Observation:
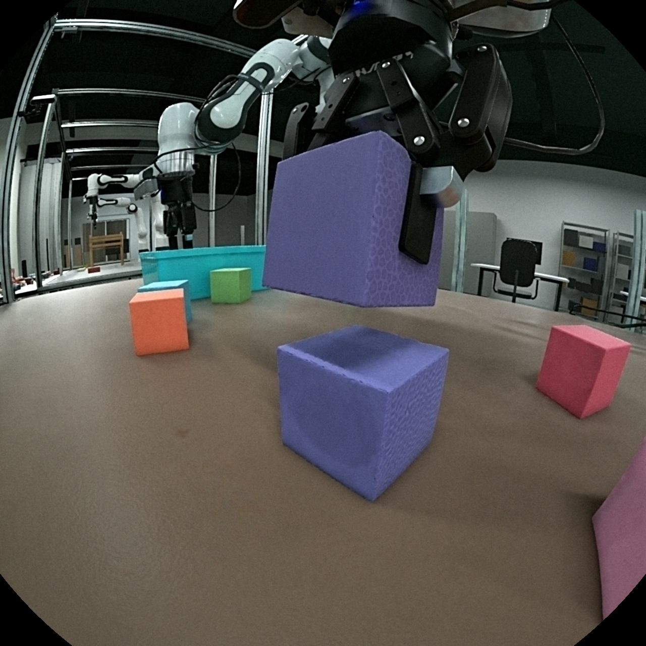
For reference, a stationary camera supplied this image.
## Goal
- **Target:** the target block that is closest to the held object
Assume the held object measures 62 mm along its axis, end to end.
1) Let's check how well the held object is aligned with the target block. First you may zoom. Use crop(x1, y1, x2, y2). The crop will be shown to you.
crop(120, 110, 450, 440)
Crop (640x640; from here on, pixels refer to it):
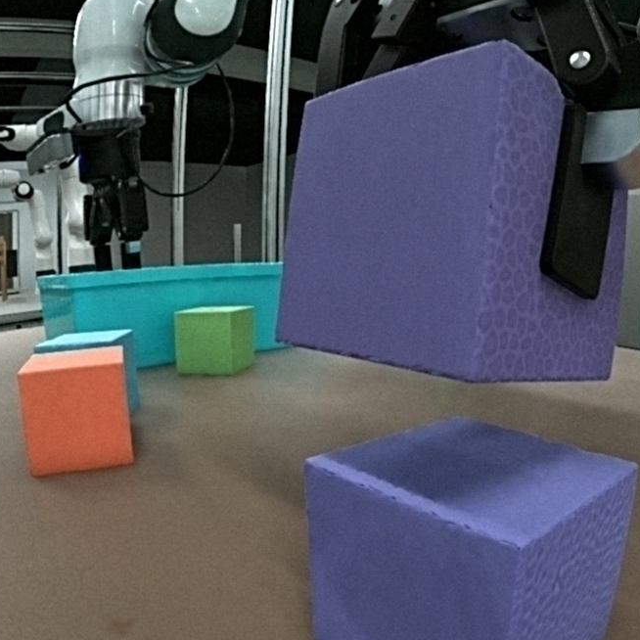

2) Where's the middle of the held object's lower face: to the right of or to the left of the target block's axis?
left

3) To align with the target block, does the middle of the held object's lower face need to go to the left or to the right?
right

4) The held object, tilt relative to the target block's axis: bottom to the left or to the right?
left

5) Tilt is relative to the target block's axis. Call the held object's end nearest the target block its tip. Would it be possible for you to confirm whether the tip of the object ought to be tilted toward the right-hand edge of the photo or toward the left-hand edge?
It ought to be tilted toward the right-hand edge.

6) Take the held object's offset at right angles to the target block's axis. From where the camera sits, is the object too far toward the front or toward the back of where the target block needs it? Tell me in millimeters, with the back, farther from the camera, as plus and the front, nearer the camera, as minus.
+2.6 mm

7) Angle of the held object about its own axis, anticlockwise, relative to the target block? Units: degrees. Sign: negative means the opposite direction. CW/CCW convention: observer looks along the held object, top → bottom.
-1

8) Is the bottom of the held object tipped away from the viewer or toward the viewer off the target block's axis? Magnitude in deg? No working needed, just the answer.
5° toward
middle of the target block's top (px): (479, 461)
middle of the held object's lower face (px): (446, 360)
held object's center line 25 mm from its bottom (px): (458, 256)
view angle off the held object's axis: 85°
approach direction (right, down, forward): [-0.02, 0.96, 0.27]
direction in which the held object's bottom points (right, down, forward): [-0.11, 0.98, 0.19]
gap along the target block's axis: 23.9 mm
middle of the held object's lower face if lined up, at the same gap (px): (486, 364)
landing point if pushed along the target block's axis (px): (441, 455)
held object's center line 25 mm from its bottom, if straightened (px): (450, 255)
